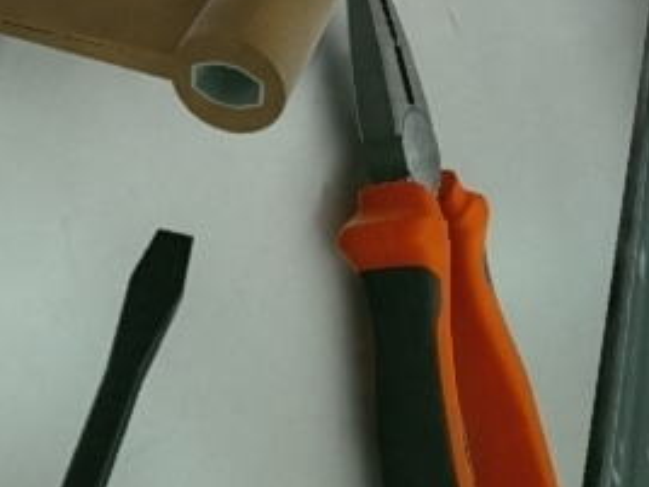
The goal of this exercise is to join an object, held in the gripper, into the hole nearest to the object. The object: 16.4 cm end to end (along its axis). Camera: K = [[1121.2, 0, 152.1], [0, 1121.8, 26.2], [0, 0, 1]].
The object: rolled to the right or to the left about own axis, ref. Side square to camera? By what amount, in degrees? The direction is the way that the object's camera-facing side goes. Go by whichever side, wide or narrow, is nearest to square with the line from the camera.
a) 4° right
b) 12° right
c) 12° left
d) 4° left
c
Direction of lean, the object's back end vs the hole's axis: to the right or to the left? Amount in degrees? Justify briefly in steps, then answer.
Leading end at [175, 234]
30 mm back along its center line: [102, 436]
If it were straight, that would be at [74, 420]
The difference has a component of 31.8 px to the right
At about 9.27 px/mm, that's 31.8 / 9.27 = 3.4 mm
Its back end leans asin(3.4 / 30) = 7° that way, so its leading end points to the left
So: 7° right
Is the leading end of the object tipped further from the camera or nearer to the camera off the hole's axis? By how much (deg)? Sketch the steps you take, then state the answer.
Leading end at [175, 234]
30 mm back along its center line: [102, 436]
If it were straight, that would be at [74, 420]
The difference has a component of 0.7 px further from the camera
At about 4.9 px/mm, that's 0.7 / 4.9 = 0.1 mm
Its back end leans asin(0.1 / 30) = 0° that way
So: 0°
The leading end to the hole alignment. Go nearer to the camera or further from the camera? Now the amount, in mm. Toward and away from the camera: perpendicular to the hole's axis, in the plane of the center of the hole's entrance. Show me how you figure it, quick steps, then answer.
Leading end at [175, 234], hole at [227, 85]
Gap along the axis ≈ 14.5 mm
Pushed straight in, it lands at [214, 163]
Its miss has a component of 74.2 px further from the camera
Scale that way ≈ 5.38 px/mm
Offset = 74.2 / 5.38 = 13.8 mm
So: 13.8 mm nearer
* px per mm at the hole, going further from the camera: 5.7
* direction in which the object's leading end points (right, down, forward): [0.28, -0.59, 0.75]
